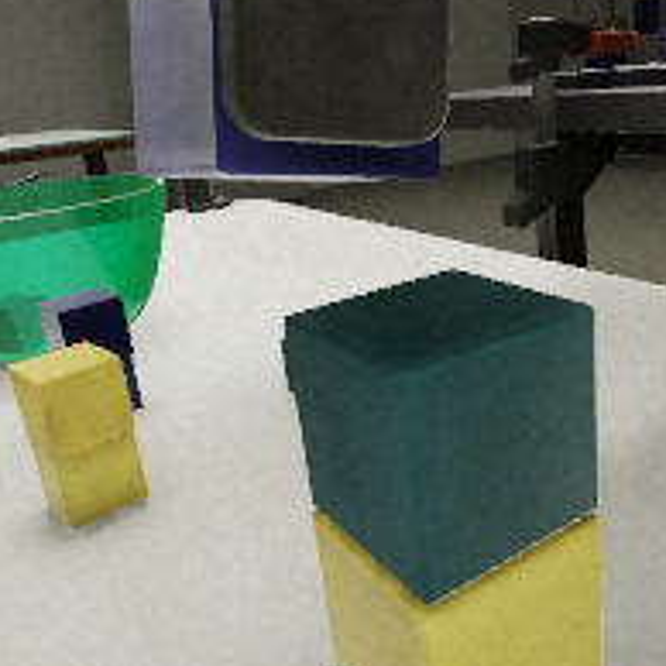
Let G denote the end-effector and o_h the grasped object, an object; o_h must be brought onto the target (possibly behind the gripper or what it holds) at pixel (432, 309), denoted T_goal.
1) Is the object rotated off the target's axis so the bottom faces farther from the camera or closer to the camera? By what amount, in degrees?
9° closer
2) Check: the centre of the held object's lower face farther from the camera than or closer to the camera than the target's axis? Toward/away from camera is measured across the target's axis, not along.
Farther
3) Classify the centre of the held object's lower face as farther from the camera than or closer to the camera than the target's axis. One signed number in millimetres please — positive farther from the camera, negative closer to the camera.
7.6
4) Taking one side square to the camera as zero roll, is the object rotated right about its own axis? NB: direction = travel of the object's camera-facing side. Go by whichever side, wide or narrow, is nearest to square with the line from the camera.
Yes
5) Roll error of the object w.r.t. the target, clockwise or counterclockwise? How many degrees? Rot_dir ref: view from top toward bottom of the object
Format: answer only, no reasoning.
2° counterclockwise
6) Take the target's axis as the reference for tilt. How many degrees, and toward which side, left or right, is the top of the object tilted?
7 degrees, right
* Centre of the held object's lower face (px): [284, 178]
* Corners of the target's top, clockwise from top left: [278, 314], [454, 265], [600, 303], [400, 376]
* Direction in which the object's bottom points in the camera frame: [-0.01, 0.99, 0.15]
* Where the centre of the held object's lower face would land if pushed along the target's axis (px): [303, 305]
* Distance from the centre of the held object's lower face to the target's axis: 16.5 mm
